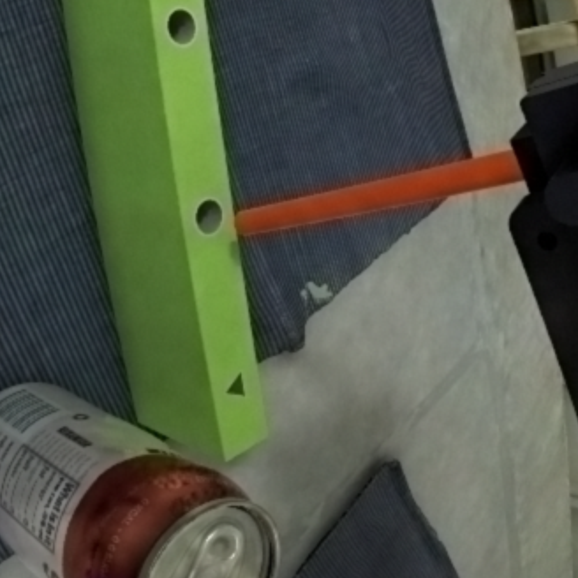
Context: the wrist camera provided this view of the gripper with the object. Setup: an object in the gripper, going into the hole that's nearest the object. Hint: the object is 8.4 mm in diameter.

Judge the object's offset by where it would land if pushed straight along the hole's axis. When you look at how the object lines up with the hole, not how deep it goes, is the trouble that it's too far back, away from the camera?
No
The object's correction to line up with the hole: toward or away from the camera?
Away
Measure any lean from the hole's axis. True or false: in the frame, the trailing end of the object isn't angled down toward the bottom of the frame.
True
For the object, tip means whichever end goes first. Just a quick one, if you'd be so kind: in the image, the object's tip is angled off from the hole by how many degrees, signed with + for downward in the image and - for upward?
+11.5°
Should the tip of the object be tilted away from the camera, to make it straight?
No
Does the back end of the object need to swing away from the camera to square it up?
Yes
